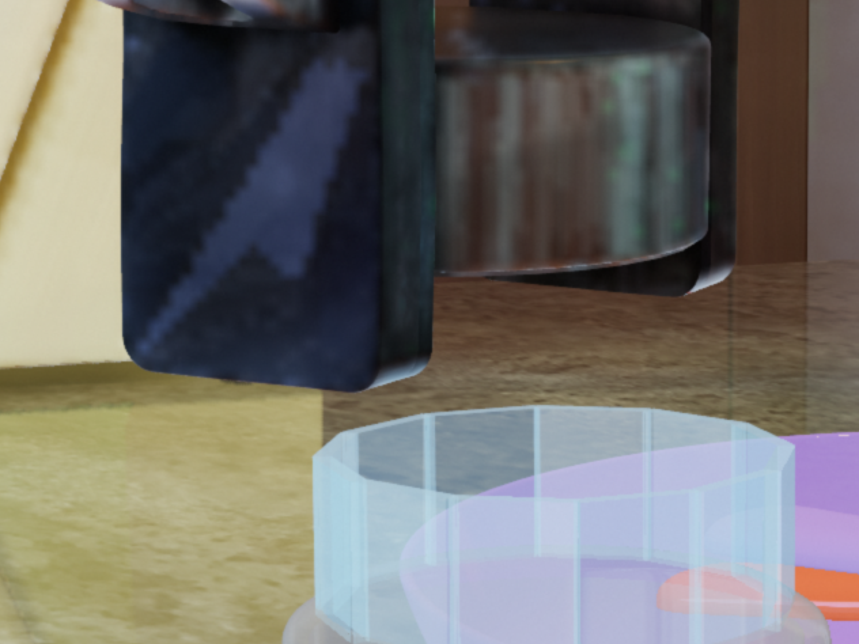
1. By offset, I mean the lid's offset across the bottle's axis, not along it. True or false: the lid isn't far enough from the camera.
False
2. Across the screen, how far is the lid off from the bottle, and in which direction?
10 mm to the left
